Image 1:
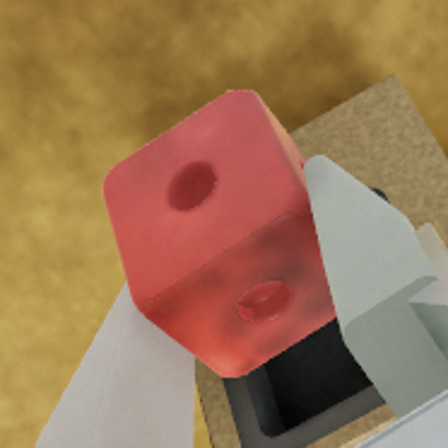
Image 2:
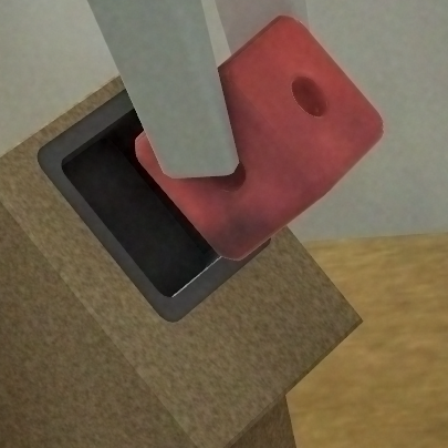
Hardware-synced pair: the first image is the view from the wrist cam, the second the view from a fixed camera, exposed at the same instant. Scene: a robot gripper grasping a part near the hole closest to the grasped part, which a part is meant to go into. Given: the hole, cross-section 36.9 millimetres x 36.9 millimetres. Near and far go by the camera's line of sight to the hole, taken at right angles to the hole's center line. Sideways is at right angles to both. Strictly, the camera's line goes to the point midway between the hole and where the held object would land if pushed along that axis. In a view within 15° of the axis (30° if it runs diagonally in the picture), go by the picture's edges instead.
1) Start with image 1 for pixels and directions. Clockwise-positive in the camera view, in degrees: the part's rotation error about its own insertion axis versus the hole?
-3°
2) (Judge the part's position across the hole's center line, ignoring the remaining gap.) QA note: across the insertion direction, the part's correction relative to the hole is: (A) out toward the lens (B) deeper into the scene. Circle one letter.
A
